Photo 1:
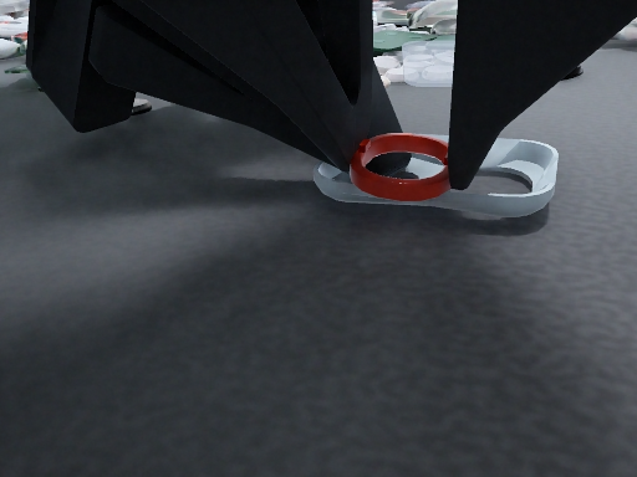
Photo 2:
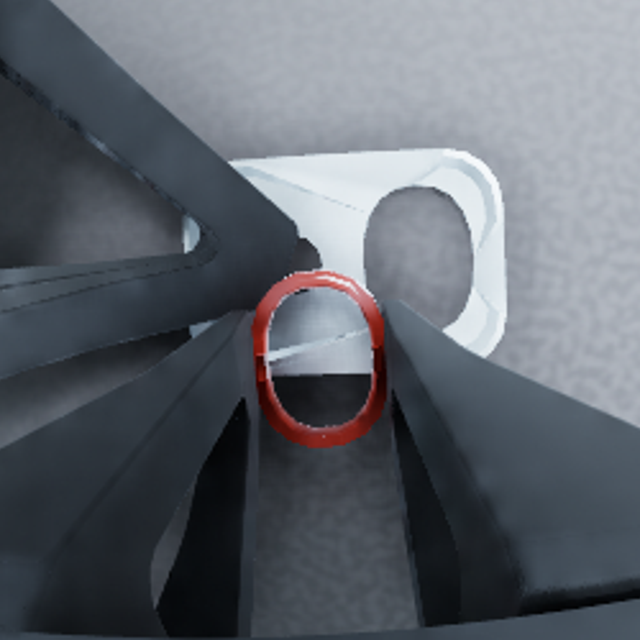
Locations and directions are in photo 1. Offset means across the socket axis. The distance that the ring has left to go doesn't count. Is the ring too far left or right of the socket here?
left

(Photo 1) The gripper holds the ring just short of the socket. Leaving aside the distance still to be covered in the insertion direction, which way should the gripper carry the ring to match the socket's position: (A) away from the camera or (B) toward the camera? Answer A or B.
A

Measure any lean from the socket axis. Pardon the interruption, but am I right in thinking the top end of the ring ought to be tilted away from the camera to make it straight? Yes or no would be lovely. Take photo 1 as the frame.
Yes

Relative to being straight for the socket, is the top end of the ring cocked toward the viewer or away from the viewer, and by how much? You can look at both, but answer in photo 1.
Toward the viewer, 2°

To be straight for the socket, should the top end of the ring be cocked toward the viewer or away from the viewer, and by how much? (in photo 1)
Away from the viewer, 2°

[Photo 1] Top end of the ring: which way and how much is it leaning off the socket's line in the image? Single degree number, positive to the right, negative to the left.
5°
